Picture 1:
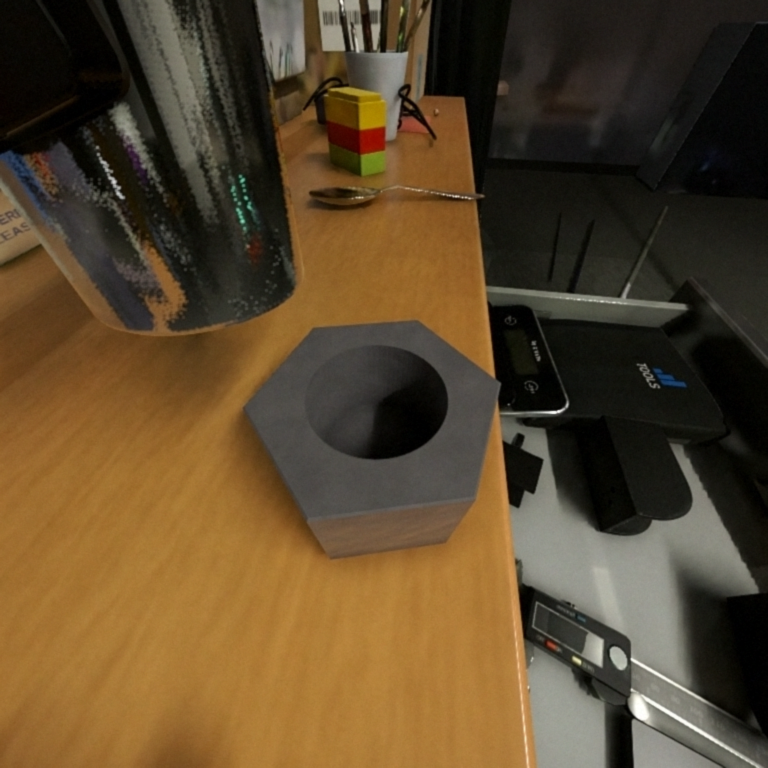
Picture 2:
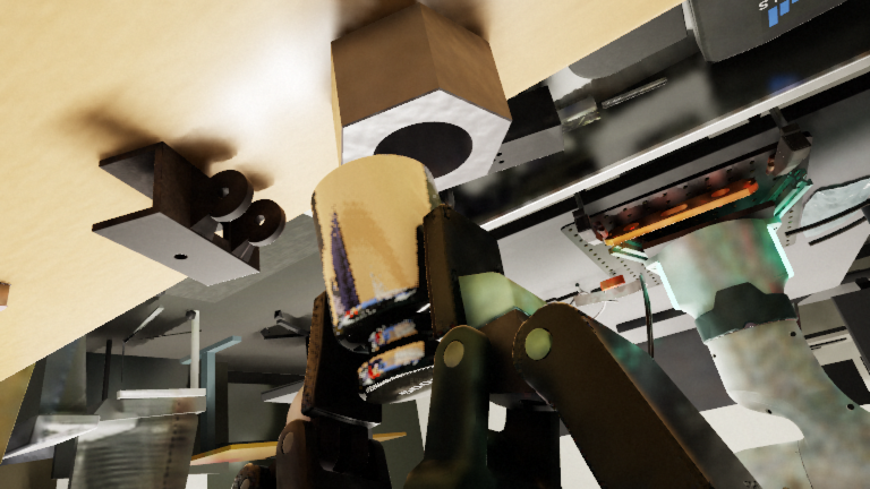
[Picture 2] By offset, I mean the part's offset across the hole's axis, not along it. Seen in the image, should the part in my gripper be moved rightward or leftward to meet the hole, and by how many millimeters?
Rightward, 19 mm
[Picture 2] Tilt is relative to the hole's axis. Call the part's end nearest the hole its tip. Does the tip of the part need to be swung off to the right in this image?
Yes.
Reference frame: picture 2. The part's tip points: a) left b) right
a
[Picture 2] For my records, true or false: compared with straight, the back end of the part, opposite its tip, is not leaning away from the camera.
True
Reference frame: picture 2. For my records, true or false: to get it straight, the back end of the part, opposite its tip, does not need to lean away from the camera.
False
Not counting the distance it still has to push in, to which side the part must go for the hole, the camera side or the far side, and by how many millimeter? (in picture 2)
To the far side, 28 mm.
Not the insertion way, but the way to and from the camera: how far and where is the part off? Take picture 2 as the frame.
28 mm too close to the camera
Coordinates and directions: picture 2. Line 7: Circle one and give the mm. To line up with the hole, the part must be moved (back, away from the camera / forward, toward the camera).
Back, away from the camera, 28 mm
